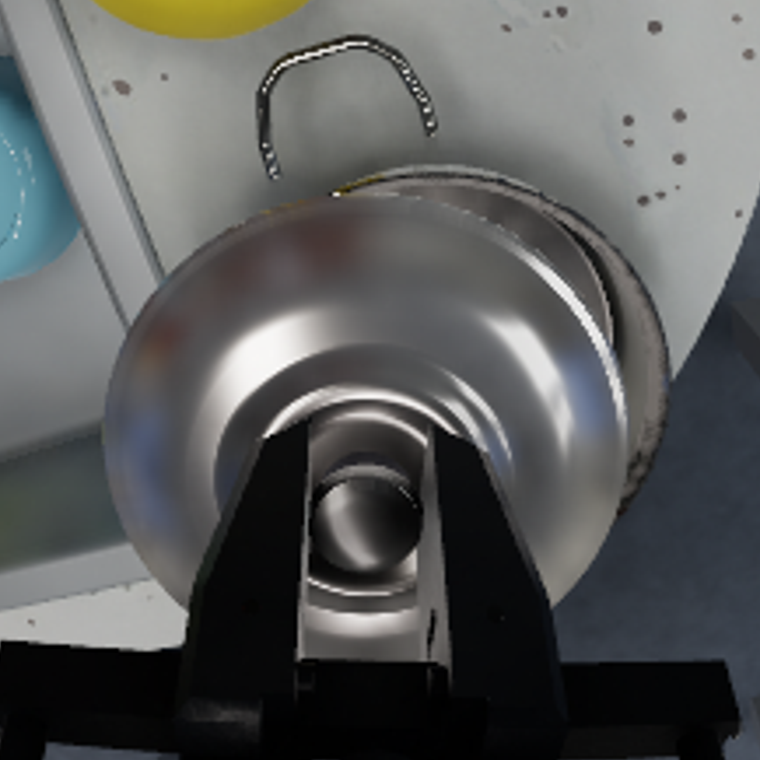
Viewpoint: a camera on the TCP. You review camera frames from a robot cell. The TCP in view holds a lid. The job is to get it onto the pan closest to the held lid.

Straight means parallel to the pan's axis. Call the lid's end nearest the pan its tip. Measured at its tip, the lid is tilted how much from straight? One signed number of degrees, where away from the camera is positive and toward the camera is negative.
+4°

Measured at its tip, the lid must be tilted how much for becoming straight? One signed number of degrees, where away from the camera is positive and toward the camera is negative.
-4°

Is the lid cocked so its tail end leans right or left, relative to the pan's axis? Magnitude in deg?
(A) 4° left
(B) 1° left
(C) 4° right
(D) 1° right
C

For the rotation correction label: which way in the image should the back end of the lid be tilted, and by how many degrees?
Left, 4°

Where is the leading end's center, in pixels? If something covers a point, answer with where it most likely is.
(366, 461)

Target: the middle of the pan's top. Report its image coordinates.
(436, 408)

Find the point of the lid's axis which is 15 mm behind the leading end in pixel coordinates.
(365, 499)

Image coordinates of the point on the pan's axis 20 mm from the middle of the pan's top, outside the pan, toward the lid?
(435, 455)

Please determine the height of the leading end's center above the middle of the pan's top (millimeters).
23

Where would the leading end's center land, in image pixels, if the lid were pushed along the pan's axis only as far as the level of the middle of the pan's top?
(375, 406)
